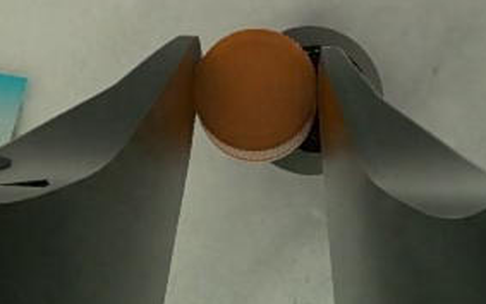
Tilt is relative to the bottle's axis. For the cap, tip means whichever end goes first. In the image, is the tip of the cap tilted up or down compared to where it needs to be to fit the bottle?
down
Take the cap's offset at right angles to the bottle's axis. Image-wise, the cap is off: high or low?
Low
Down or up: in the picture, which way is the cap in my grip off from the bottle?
down
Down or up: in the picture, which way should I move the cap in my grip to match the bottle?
up
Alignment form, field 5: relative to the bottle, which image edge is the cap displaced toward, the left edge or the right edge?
Left edge
